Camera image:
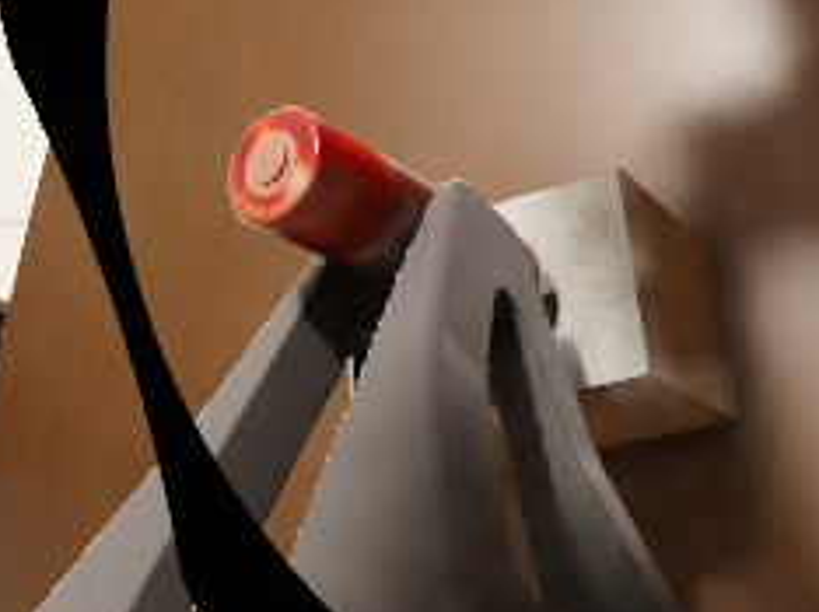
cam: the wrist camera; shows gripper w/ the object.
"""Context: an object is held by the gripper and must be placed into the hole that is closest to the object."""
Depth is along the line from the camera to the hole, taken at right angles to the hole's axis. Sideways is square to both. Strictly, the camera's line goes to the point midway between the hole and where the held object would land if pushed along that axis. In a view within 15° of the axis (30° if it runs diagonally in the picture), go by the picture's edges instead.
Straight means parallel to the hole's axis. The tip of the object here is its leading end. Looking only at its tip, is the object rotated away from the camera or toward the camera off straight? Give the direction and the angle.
Toward the camera, 4°
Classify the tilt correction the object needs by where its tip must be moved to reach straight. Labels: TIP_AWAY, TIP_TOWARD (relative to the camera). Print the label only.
TIP_AWAY
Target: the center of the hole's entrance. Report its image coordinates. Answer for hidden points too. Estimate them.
(503, 313)
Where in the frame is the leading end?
(499, 281)
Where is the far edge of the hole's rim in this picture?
(458, 289)
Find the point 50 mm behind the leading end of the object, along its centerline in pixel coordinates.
(265, 161)
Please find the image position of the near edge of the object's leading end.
(536, 299)
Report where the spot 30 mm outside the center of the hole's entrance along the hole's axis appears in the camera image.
(395, 260)
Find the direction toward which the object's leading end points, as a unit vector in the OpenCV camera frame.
[0.54, 0.27, 0.80]
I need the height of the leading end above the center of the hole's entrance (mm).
5.7 mm
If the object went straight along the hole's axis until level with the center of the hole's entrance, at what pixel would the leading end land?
(517, 290)
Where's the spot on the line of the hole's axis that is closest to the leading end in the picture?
(485, 304)
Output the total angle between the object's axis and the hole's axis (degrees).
4 degrees
